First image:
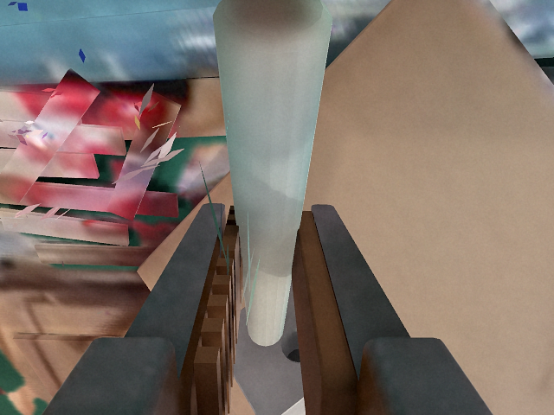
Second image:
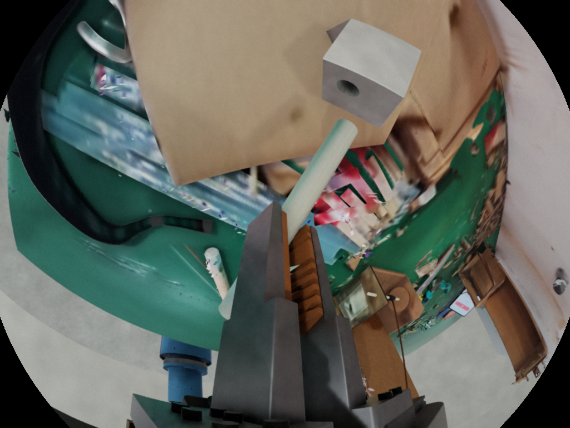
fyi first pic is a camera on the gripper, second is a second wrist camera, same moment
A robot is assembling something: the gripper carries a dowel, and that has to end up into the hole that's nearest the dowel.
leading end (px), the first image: x=265, y=328
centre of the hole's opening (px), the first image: x=298, y=344
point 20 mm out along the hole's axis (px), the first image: x=295, y=321
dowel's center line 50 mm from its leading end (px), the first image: x=267, y=253
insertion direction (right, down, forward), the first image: [0.08, 0.61, 0.79]
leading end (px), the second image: x=348, y=125
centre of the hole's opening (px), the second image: x=347, y=88
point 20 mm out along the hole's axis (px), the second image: x=328, y=122
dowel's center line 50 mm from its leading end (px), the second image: x=287, y=222
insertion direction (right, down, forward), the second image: [0.48, -0.87, -0.09]
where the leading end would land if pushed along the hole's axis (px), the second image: x=361, y=101
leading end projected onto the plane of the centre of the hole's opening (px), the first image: x=270, y=345
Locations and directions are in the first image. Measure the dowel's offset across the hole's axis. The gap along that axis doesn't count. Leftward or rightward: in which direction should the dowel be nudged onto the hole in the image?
Rightward
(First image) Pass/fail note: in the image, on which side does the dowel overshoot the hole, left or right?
Left
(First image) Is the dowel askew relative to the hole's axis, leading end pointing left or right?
left
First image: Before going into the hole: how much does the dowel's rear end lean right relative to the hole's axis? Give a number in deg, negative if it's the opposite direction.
+6
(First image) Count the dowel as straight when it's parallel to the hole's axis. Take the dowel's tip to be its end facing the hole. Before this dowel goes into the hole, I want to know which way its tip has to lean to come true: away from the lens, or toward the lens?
Toward the lens
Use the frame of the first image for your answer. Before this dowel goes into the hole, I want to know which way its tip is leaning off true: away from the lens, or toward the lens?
Away from the lens
